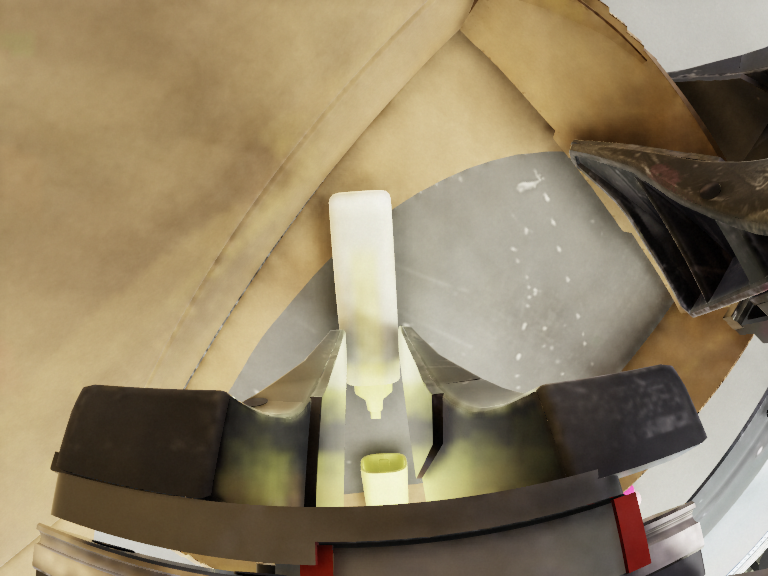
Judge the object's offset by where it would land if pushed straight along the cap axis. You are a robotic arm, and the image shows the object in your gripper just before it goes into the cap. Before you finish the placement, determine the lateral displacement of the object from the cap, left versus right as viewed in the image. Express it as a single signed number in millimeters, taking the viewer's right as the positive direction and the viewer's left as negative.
-1.7 mm

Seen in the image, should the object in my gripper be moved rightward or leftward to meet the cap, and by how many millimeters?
Rightward, 1.7 mm

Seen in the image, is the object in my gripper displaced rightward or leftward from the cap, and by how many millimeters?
Leftward, 1.7 mm

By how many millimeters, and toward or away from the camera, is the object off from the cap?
2.9 mm toward the camera.

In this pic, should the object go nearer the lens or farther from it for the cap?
Farther

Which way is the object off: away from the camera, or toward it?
toward

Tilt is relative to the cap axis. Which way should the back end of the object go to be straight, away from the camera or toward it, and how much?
Away from the camera, 3 degrees.

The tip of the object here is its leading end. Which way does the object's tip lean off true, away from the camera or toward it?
Away

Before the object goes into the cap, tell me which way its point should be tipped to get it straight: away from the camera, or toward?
Toward
